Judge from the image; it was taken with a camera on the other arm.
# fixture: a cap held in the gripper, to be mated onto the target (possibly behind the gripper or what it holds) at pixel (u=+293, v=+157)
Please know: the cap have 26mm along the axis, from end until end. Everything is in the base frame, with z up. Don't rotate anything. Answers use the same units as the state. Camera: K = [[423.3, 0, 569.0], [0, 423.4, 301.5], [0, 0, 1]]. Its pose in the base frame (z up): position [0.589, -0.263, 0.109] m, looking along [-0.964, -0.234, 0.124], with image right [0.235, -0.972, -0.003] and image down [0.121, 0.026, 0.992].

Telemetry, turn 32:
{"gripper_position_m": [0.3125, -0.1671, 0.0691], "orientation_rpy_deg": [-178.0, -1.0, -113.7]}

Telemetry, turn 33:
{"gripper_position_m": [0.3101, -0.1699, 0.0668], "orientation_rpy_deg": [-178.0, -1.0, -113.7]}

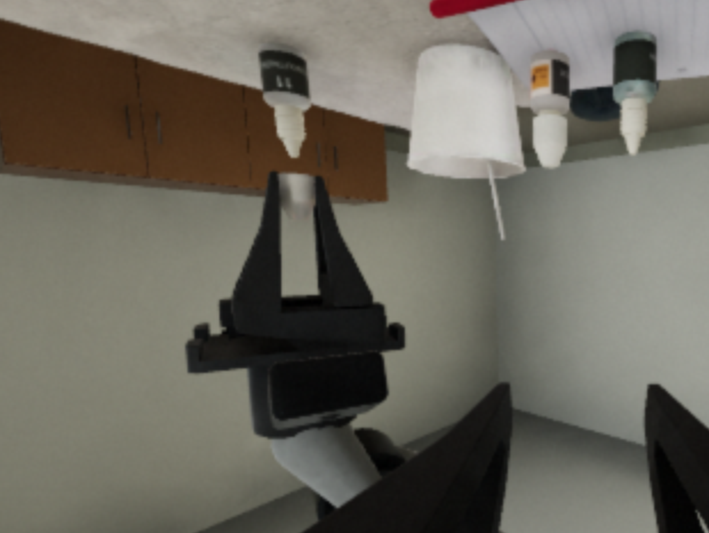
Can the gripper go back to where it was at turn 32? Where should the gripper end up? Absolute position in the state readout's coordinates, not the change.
[0.3125, -0.1671, 0.0691]
